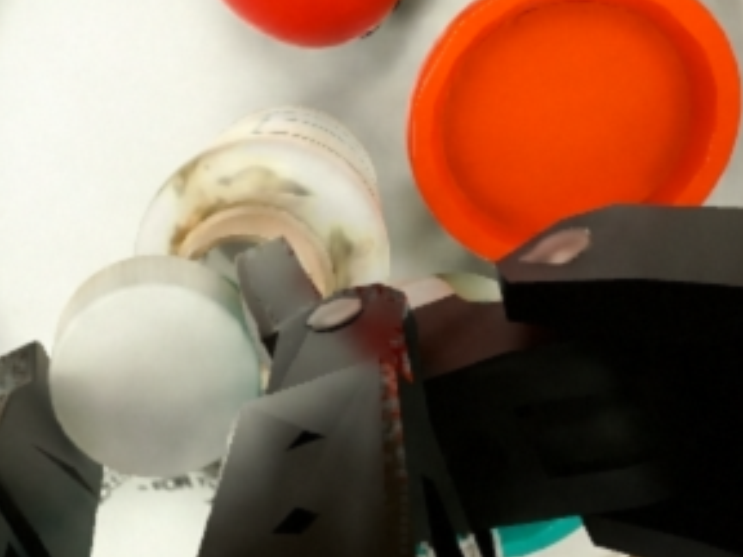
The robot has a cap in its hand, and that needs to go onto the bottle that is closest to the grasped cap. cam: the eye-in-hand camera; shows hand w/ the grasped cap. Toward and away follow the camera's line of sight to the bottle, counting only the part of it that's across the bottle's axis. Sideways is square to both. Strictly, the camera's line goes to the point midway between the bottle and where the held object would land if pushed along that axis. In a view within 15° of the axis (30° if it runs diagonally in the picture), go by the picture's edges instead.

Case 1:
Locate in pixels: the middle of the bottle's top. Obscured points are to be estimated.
(243,305)
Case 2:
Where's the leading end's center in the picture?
(156,351)
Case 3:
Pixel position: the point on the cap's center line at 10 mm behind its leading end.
(154,382)
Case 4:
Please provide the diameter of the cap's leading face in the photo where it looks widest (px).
204 px
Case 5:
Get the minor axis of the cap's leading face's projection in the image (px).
188 px
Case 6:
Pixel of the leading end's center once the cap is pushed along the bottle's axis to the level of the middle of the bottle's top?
(178,314)
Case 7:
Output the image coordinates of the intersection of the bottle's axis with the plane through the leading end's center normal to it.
(228,342)
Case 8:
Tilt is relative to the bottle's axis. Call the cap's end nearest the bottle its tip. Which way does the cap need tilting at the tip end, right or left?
Right
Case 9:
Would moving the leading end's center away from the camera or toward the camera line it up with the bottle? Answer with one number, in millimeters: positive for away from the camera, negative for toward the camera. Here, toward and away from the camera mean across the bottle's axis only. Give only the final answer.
-5.8
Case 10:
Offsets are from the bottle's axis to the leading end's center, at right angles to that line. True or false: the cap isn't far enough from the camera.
False
